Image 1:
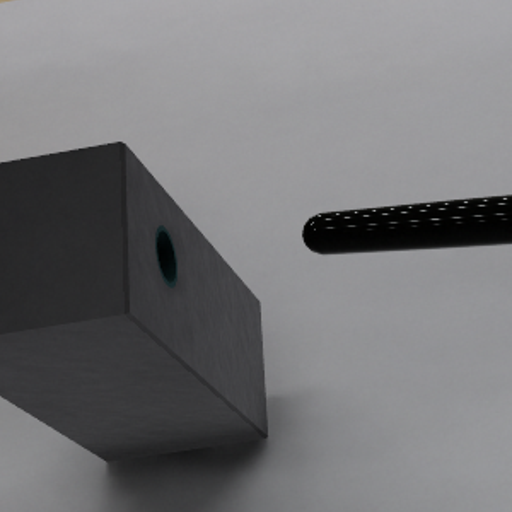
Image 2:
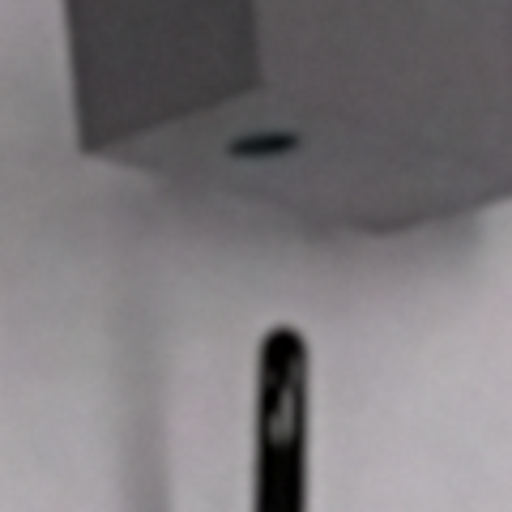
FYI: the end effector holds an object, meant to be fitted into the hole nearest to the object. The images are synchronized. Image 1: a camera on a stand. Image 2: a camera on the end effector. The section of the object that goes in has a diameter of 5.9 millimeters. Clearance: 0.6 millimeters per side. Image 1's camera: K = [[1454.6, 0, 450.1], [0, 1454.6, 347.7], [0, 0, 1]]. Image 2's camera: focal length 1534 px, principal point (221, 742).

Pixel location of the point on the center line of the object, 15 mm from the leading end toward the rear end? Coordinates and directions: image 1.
(413, 226)

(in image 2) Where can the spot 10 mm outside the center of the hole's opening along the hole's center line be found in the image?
(273, 241)

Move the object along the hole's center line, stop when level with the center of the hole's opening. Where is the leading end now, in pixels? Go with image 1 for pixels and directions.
(167, 258)

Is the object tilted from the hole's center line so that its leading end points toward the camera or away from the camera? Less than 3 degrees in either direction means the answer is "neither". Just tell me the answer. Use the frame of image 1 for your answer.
away

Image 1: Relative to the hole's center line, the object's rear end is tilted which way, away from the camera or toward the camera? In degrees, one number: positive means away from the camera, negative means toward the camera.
-5

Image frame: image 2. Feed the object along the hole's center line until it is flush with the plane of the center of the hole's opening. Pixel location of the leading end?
(265, 146)

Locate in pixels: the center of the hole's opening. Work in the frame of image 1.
(166, 256)

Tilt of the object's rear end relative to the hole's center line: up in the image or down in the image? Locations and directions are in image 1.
down

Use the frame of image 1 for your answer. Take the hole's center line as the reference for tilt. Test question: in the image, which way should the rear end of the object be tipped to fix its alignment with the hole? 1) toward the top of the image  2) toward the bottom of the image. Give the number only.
1

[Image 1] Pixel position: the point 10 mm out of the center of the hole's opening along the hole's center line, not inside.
(238, 244)

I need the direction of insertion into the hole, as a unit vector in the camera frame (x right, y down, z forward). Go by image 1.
[-0.98, 0.15, 0.13]

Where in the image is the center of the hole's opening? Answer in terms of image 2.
(263, 145)

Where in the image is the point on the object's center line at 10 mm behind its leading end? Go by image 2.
(282, 421)

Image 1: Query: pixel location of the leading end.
(303, 235)

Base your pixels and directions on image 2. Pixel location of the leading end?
(283, 325)
